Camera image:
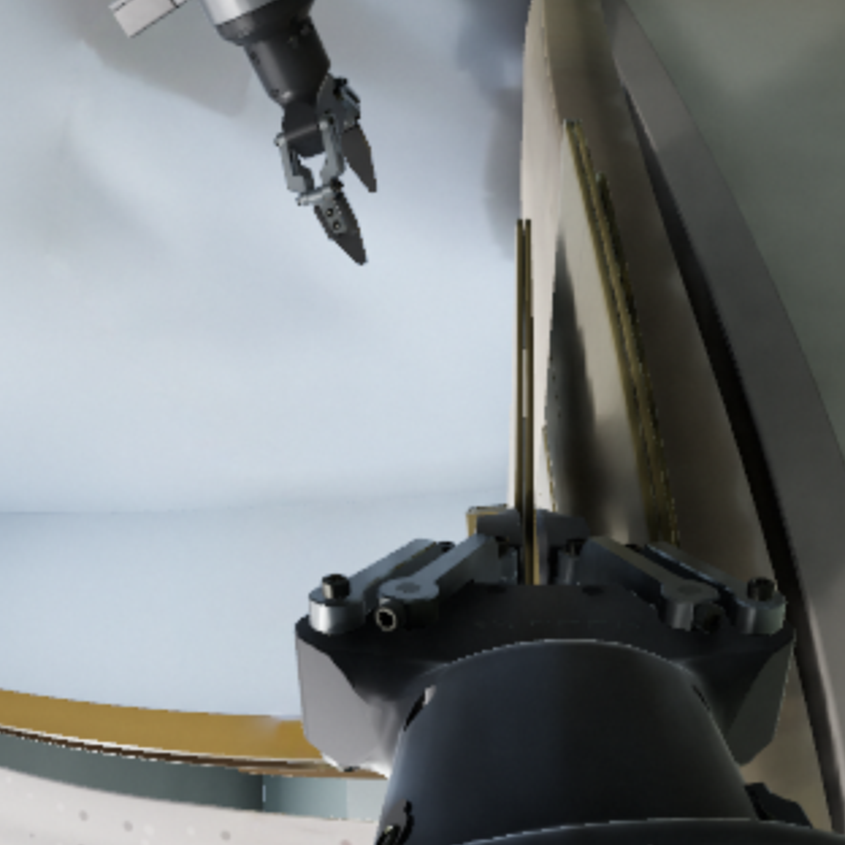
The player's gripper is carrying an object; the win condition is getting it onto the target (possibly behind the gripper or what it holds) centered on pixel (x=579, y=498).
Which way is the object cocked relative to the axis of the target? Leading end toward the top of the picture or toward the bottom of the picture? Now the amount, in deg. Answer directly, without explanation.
Down, 7 deg
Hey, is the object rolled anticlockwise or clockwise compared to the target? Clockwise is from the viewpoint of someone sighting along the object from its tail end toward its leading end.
Anticlockwise
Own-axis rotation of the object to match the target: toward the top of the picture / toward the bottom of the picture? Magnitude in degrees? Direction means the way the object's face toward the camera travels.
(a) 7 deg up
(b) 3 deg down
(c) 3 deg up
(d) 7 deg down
b
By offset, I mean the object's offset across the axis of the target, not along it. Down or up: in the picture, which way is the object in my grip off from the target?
up
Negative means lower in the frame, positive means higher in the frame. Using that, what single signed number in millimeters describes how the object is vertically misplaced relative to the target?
+3 mm
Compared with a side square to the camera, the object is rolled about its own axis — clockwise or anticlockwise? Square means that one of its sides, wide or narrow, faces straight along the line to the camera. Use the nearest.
Anticlockwise
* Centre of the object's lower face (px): [524, 498]
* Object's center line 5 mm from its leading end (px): [514, 498]
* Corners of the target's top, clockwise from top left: [562, 117], [677, 737], [579, 716], [543, 413]
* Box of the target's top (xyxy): [543, 117, 677, 737]
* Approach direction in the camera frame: [1.00, -0.09, 0.00]
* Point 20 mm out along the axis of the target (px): [537, 502]
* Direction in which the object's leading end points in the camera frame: [1.00, 0.02, -0.03]
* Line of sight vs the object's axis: 88 deg
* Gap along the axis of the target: 0.025 m
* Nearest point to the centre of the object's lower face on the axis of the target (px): [526, 503]
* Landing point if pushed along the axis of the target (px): [574, 493]
